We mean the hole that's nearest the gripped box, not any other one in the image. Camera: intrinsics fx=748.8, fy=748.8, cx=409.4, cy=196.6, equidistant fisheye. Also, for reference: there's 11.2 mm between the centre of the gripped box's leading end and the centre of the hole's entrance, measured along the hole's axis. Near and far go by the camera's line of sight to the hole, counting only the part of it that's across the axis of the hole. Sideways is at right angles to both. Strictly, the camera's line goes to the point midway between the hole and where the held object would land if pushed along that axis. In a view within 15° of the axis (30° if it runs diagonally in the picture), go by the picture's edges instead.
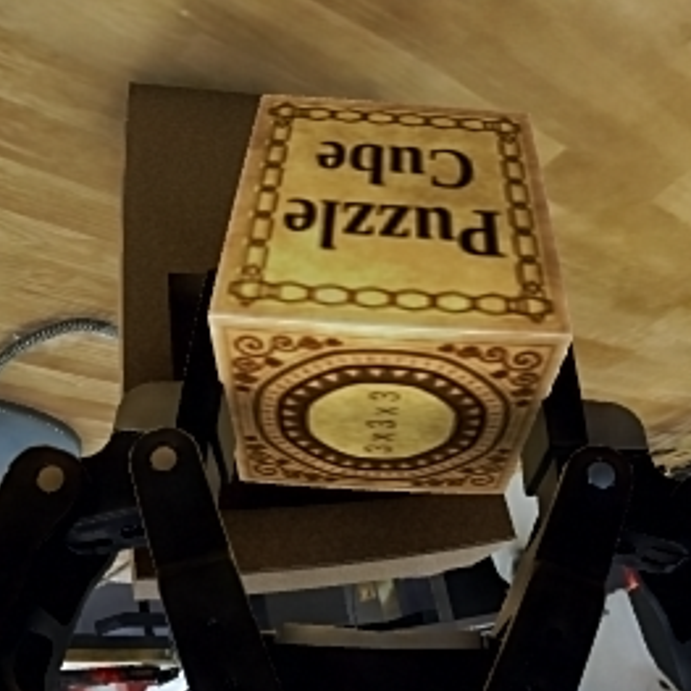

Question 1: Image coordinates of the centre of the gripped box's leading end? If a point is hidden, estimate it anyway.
(376, 377)
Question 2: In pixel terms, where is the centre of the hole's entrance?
(296, 382)
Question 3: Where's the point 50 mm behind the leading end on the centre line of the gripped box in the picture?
(391, 227)
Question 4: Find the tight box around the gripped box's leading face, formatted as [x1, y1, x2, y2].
[239, 275, 505, 494]
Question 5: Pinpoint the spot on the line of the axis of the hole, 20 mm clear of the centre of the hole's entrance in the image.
(316, 344)
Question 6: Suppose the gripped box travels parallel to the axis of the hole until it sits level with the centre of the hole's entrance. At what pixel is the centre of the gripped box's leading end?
(362, 397)
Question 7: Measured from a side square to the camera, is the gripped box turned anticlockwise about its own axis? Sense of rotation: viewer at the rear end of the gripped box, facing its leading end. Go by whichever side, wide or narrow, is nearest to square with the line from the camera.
Yes
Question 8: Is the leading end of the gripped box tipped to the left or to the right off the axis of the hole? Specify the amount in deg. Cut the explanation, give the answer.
Right, 15.9°
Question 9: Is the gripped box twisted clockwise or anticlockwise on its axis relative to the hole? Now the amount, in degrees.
Clockwise, 14.2°
